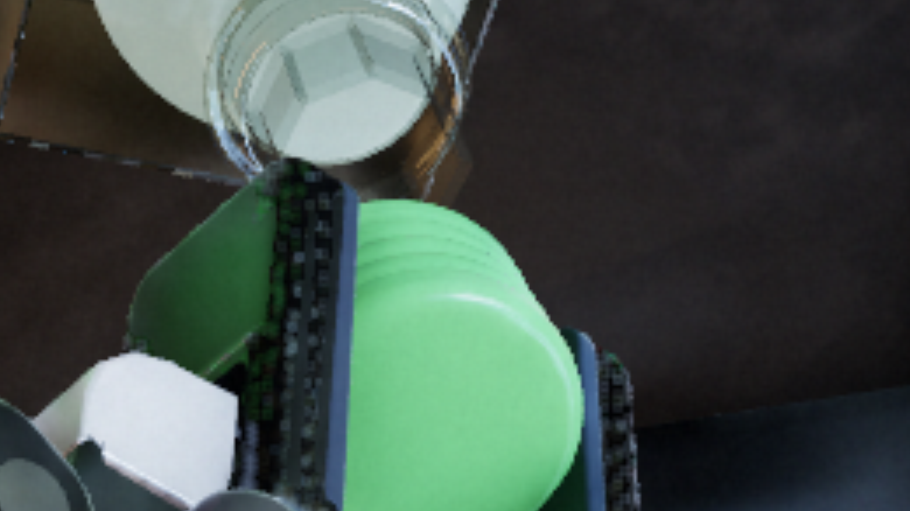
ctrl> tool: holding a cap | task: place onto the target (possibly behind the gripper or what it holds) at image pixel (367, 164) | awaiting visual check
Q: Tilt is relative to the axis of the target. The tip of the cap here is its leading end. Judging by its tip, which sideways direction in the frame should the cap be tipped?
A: Right
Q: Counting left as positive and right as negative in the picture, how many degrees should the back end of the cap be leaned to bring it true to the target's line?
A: 4°
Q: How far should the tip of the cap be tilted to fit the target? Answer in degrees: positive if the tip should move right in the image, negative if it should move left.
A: +4°
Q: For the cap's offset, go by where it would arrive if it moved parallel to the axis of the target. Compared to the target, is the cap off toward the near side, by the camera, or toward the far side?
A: Toward the far side, 0.7 mm.
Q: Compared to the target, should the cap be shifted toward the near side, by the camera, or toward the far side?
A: Toward the near side, 0.7 mm.
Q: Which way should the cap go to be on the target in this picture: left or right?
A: right
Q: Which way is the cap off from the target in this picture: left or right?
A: left
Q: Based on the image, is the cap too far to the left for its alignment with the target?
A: Yes
